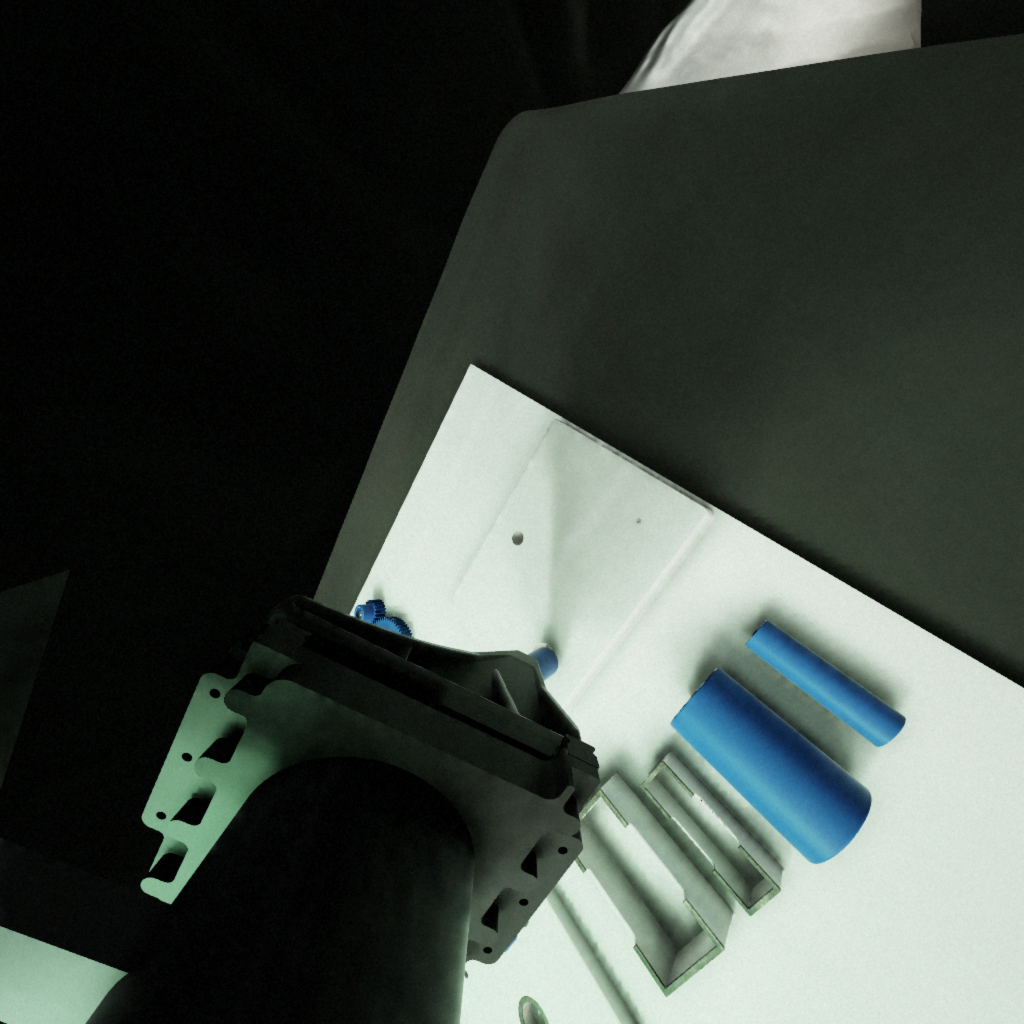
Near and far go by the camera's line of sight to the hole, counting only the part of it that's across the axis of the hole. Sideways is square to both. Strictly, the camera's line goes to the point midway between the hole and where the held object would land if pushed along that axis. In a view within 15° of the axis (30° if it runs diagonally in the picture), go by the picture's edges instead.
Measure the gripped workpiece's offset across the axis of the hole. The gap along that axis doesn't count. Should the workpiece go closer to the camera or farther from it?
Farther
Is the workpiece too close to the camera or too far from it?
Too close
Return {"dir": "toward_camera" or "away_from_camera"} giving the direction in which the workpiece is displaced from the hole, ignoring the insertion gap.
{"dir": "toward_camera"}
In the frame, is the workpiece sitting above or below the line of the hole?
Below
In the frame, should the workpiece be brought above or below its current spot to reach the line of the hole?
Above
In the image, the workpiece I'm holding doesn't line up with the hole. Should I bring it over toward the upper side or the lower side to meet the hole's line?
upper
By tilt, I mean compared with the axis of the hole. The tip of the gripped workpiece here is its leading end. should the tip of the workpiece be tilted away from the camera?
no
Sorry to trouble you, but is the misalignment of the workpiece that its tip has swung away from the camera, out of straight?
Yes
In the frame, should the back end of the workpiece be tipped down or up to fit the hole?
up
